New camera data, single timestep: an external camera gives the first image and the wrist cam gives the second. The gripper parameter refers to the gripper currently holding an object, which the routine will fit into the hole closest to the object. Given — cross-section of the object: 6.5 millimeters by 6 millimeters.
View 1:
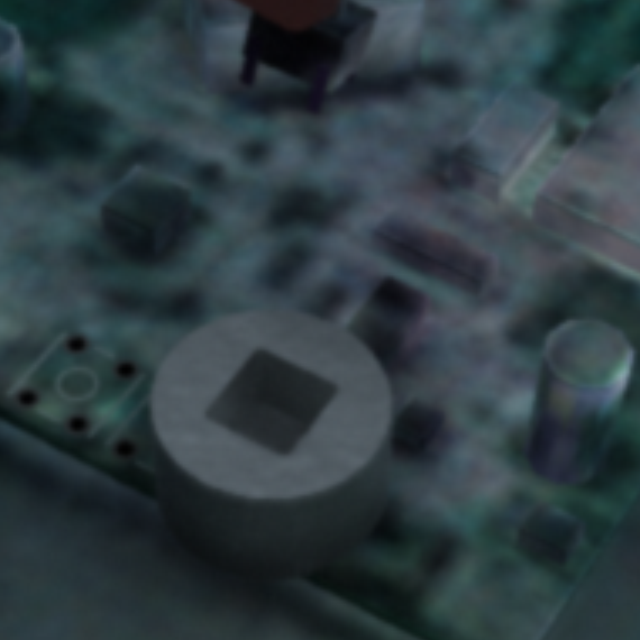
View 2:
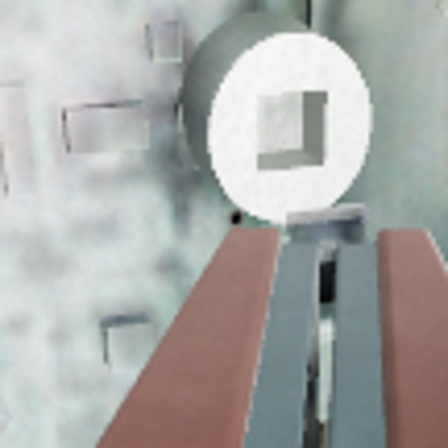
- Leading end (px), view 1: (297, 81)
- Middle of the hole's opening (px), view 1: (272, 401)
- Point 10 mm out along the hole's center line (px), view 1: (270, 309)
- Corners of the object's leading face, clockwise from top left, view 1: (239, 81), (278, 49), (353, 81), (317, 114)
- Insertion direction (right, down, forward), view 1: [-0.11, 0.55, 0.83]
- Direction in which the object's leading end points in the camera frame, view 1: [-0.31, 0.77, 0.56]
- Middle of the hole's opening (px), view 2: (291, 131)
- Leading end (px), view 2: (330, 239)
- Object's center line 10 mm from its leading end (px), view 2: (327, 280)
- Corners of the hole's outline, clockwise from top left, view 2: (255, 95), (327, 88), (326, 165), (256, 173)
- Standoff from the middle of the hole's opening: 24.8 mm
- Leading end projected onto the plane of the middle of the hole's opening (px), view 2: (232, 157)
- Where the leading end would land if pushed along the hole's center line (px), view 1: (296, 333)
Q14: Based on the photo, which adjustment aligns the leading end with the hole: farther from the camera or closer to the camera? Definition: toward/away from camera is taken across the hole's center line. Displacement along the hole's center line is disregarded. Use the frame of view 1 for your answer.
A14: Closer
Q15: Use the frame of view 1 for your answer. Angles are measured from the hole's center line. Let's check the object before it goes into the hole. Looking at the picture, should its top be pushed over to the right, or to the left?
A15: Left
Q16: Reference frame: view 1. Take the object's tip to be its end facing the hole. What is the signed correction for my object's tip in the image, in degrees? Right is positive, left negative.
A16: 13.7°
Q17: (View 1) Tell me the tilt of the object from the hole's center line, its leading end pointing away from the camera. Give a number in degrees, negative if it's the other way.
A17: -19.4
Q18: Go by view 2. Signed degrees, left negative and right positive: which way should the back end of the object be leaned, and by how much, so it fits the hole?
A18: +23.5°
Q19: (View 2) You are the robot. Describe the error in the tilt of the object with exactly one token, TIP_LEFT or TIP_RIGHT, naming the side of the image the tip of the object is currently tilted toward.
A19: TIP_RIGHT
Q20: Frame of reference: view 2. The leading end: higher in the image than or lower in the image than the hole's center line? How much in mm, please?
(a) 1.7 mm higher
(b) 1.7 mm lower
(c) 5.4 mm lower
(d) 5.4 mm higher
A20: b
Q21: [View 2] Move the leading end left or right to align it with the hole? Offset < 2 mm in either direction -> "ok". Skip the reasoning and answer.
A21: Right
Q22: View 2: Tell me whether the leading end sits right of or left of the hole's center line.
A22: Left
